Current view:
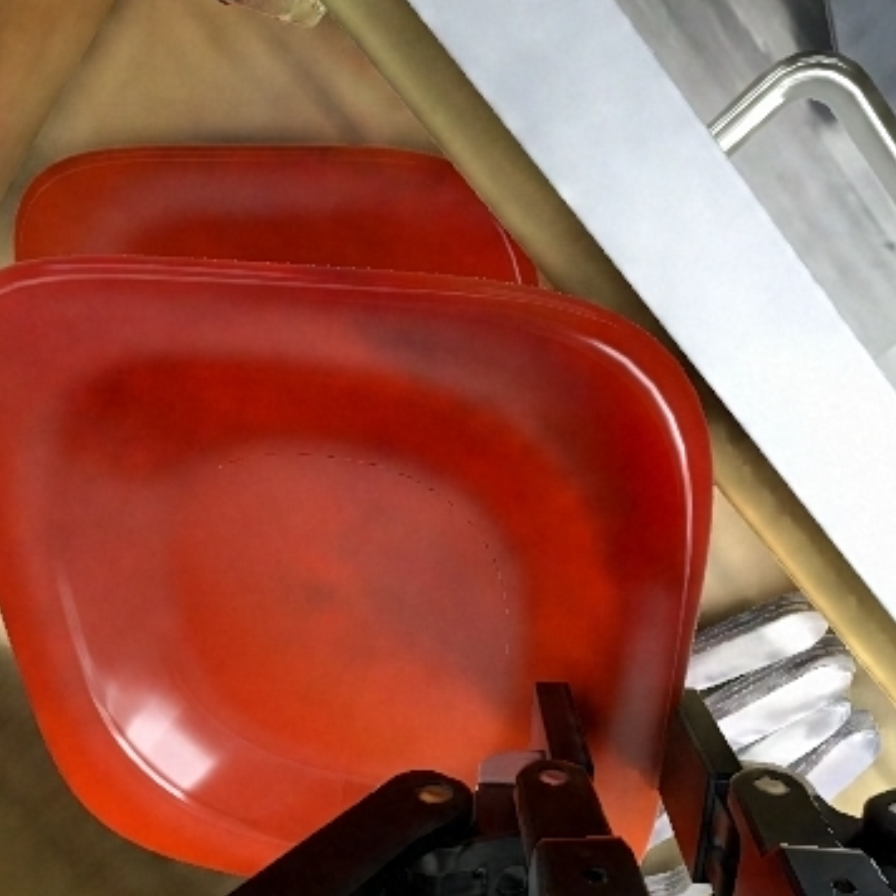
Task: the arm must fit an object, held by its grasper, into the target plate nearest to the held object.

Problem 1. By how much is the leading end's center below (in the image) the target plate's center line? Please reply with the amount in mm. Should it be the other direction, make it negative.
13.6
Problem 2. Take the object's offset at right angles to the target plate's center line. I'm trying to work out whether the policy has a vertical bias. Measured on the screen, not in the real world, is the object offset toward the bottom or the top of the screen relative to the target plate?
Bottom
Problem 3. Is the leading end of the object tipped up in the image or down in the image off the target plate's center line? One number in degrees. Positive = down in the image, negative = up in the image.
-1
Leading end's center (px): (336, 620)
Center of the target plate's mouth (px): (275, 448)
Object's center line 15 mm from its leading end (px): (310, 657)
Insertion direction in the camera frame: [0.22, -0.48, 0.85]
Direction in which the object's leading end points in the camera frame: [0.20, -0.50, 0.84]
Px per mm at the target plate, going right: 3.1
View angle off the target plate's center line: 32°
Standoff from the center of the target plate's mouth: 71.0 mm
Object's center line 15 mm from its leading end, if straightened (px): (309, 656)
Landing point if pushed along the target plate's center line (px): (423, 503)
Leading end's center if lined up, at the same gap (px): (139, 546)
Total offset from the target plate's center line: 47.7 mm
